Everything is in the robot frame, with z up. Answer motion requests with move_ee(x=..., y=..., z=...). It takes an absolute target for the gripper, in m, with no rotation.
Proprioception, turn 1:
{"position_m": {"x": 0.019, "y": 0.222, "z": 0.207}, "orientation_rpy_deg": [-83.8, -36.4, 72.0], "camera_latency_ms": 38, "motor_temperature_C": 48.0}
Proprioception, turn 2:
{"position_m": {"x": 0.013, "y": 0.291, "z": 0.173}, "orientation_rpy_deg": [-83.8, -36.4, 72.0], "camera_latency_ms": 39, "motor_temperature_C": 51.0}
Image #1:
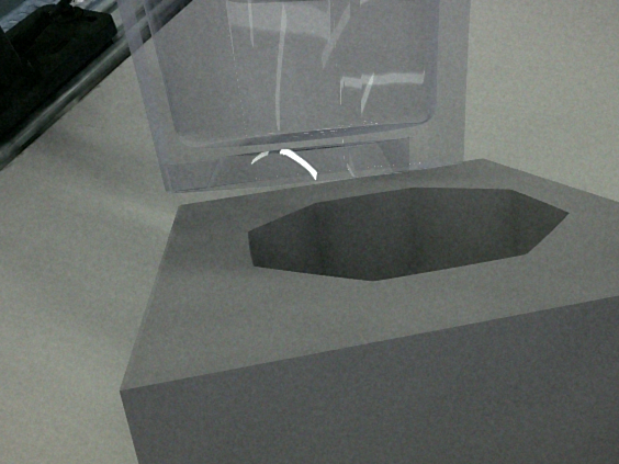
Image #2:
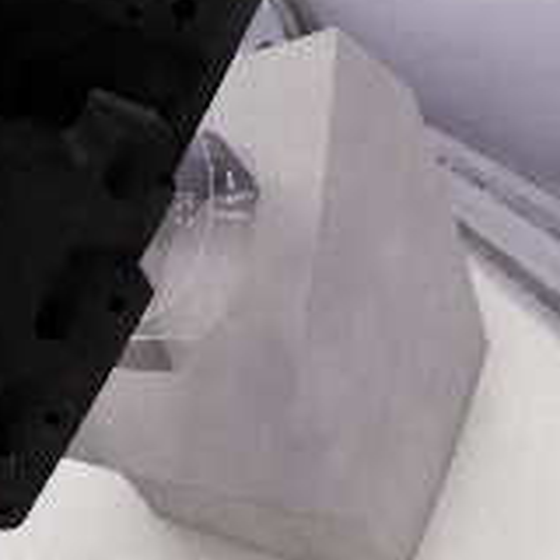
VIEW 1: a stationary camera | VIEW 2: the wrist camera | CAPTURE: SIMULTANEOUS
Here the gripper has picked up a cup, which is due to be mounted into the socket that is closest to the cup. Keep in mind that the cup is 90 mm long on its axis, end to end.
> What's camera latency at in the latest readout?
39 ms
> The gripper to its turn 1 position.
move_ee(x=0.019, y=0.222, z=0.207)
